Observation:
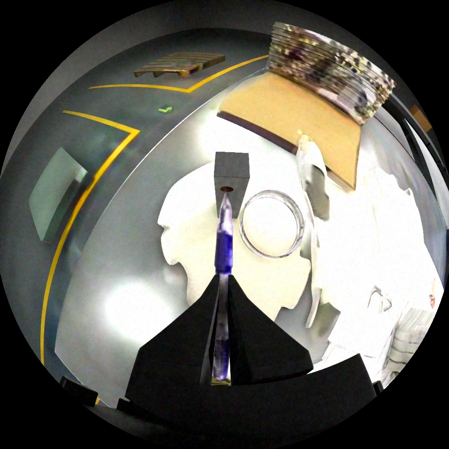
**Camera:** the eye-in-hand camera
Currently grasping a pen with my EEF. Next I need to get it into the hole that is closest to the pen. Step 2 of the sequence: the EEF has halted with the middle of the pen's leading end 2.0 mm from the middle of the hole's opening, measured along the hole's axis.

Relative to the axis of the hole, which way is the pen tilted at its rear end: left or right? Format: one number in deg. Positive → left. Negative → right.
0
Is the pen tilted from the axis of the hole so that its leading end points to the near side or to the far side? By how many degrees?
0°
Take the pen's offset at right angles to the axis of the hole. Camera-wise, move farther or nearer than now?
Nearer
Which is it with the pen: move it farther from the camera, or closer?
Move it closer to the camera, 3.2 mm.
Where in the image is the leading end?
(226, 193)
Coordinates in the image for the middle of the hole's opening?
(226, 189)
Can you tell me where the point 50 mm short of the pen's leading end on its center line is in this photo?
(224, 259)
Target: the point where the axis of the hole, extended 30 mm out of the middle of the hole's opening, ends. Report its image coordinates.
(225, 227)
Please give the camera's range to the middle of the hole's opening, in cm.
12.2 cm
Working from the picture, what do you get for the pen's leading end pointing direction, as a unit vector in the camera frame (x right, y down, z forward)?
[0.03, -0.97, 0.25]
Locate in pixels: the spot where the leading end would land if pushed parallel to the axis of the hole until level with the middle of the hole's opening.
(226, 191)
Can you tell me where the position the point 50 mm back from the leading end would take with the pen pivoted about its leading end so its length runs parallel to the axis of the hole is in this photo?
(224, 259)
